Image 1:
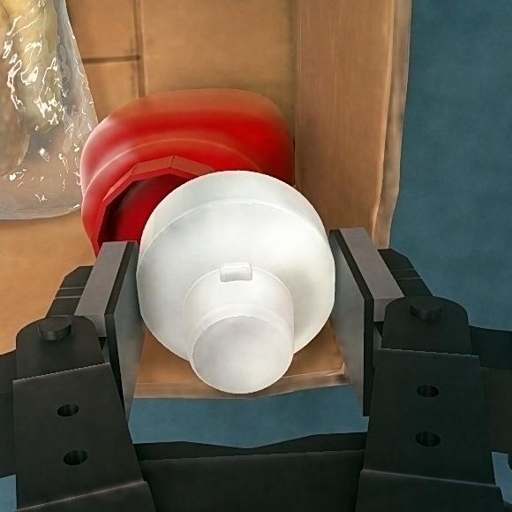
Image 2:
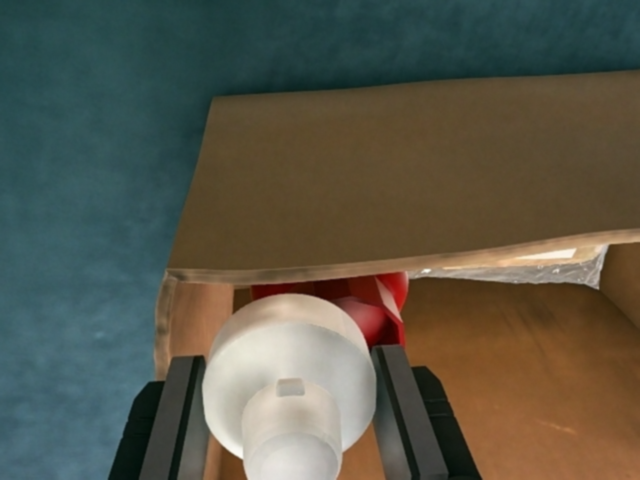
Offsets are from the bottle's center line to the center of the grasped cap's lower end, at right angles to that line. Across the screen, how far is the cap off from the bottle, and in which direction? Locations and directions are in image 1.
15 mm to the right

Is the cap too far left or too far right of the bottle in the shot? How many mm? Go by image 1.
Right, 15 mm

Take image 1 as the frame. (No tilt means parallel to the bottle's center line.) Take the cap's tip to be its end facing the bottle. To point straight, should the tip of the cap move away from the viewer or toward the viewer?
away

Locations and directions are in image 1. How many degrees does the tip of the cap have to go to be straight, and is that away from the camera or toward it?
11°, away from the camera

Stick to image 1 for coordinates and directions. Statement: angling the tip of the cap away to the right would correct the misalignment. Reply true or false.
true

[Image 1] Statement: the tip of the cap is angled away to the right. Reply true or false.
false

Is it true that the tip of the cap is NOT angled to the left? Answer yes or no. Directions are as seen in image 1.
no
